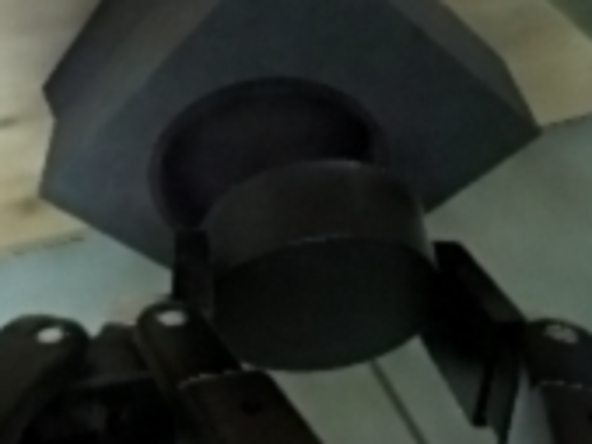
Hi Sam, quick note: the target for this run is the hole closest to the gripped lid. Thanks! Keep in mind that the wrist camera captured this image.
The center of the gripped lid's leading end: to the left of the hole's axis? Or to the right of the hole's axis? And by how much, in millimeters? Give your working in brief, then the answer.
Leading end at x=308, y=238, hole at x=267, y=177
Gap along the axis ≈ 18.3 mm
Pushed straight in, it lands at x=300, y=183
Its miss has a component of 32.7 px to the right
Scale that way ≈ 4.24 px/mm
Offset = 32.7 / 4.24 = 7.7 mm
So: Right, 7.7 mm
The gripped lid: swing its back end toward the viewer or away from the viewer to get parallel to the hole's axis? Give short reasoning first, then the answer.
If it were straight, the gripped lid would be seen about 46° from end-on
It's seen about 51° from end-on
Its back end leans 51 - 46 = 5° away from the viewer, so its leading end points toward the viewer
So: Toward
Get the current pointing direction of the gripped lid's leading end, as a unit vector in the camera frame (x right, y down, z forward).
[-0.03, -0.73, 0.68]
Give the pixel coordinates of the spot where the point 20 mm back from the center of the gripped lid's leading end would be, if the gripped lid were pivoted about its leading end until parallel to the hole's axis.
x=318, y=309
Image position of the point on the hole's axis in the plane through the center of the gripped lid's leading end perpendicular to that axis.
x=272, y=232
